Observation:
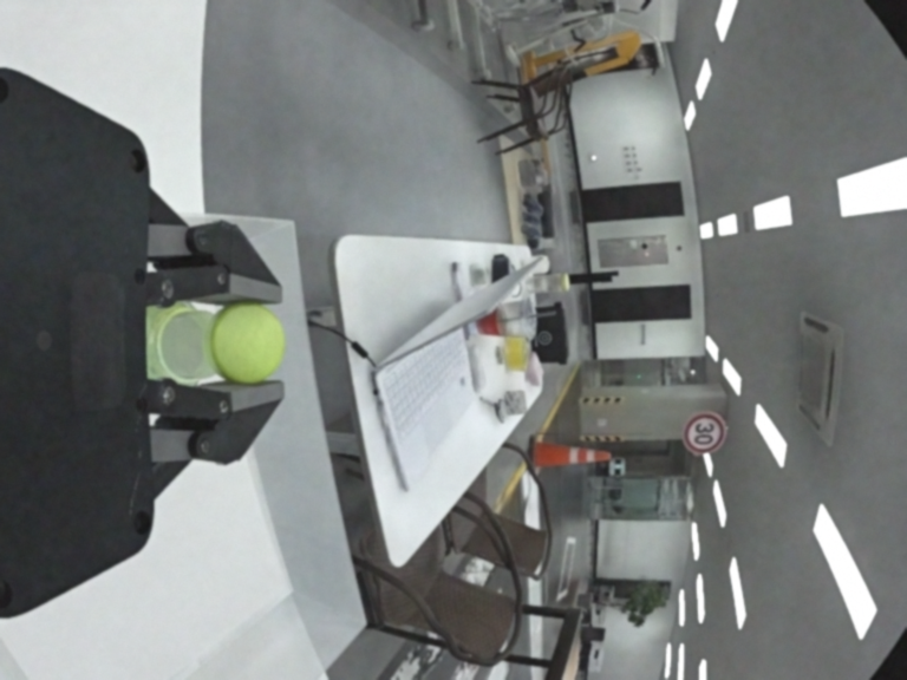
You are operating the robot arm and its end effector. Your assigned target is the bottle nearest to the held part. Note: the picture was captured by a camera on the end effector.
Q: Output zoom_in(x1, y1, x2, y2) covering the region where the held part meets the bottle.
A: zoom_in(150, 250, 320, 420)
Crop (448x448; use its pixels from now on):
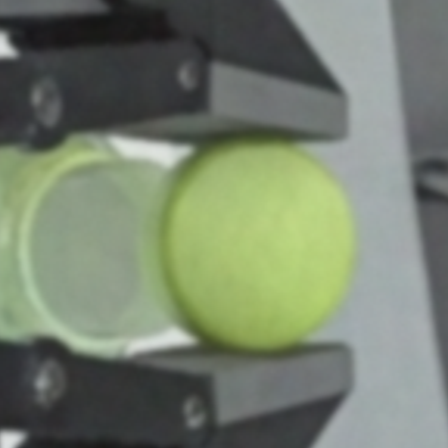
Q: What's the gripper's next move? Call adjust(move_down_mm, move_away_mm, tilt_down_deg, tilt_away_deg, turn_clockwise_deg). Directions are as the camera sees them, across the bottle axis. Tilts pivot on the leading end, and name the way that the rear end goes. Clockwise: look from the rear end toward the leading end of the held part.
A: adjust(-0.3, -11.9, 0, 21, 0)
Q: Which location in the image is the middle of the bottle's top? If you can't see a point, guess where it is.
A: (139, 248)
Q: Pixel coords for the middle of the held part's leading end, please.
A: (236, 244)
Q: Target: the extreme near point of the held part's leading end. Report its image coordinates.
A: (138, 250)
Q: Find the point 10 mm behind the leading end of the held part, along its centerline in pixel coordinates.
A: (257, 244)
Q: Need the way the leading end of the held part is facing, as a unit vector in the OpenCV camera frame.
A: [-0.72, 0.02, 0.70]
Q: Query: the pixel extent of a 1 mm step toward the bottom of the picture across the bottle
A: 7.1
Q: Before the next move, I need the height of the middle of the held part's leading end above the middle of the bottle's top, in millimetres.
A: 8.0
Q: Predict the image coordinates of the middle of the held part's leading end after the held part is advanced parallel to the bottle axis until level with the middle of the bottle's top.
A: (203, 246)
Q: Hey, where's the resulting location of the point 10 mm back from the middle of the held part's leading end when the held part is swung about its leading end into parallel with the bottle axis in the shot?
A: (279, 242)
